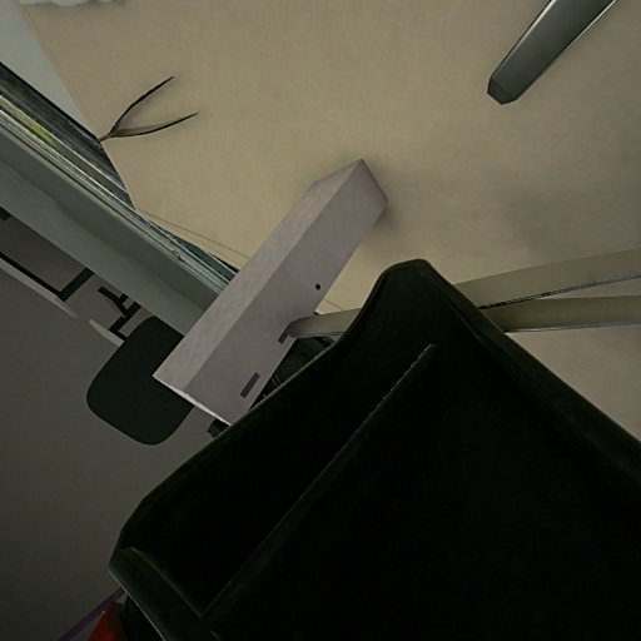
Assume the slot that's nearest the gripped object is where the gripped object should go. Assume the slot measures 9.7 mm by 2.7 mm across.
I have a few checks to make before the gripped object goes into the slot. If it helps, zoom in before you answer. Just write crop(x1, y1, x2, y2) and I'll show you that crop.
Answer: crop(220, 260, 350, 390)
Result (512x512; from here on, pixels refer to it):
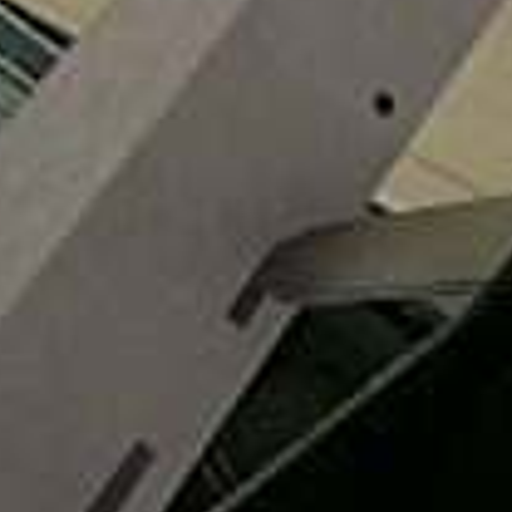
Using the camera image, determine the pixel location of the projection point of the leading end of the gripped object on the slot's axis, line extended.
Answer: (294, 285)
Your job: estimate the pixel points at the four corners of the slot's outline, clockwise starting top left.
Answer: (278, 235), (296, 253), (242, 332), (223, 314)
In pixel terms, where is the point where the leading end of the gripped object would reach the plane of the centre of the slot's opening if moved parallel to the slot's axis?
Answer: (234, 267)
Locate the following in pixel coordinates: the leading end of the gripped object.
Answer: (267, 269)
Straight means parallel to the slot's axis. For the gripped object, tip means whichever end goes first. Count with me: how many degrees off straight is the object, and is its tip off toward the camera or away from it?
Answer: 8 degrees, toward the camera.
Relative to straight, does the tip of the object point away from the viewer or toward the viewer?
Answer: toward
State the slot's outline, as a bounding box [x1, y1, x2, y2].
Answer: [223, 235, 296, 332]
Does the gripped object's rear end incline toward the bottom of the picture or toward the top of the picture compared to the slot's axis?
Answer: Up
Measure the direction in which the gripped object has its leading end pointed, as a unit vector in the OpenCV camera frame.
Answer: [-0.72, 0.09, 0.69]
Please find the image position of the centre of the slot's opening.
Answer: (260, 283)
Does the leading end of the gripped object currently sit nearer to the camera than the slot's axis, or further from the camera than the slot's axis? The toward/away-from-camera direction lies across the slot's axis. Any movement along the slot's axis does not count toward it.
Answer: Nearer
